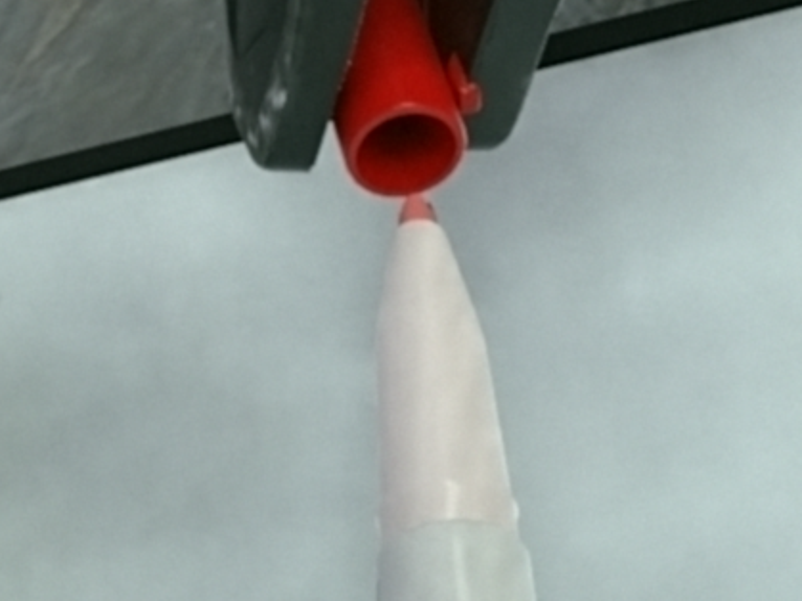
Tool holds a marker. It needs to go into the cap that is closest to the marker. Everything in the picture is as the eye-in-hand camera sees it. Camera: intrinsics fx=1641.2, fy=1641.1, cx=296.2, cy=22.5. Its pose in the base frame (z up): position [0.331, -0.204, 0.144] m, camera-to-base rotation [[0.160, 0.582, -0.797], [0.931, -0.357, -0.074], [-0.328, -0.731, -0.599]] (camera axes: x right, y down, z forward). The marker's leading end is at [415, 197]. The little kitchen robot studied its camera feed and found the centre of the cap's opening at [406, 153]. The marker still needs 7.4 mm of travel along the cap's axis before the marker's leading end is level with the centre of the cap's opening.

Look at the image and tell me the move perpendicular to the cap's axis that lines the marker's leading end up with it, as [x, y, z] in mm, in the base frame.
[0.0, 0.3, -2.0]
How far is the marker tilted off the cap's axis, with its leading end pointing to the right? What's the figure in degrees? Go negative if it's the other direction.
+9
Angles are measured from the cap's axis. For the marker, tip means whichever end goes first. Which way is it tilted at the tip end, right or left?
right
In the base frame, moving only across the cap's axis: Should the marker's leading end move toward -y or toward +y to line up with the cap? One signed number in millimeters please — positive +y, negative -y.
+0.3
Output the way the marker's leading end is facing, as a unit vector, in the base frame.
[-0.99, 0.16, 0.02]
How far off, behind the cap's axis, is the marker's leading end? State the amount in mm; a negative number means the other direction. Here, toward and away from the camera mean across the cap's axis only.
-2.0
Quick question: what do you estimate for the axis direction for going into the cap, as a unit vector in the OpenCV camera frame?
[-0.17, -0.59, 0.79]
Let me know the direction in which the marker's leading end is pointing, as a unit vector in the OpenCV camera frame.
[-0.02, -0.64, 0.77]
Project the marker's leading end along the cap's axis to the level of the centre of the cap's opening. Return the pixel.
[395, 138]
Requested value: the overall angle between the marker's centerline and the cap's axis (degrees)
9°
